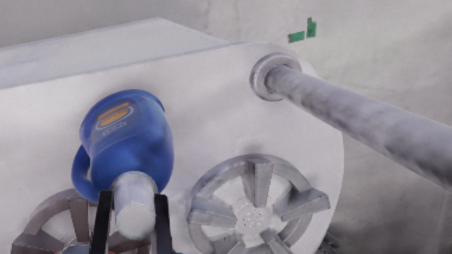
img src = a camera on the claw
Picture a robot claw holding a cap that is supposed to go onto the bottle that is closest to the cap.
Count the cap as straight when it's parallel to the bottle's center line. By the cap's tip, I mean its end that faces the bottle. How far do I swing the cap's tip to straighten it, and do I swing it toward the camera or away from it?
6°, toward the camera

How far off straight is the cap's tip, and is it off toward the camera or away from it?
6°, away from the camera
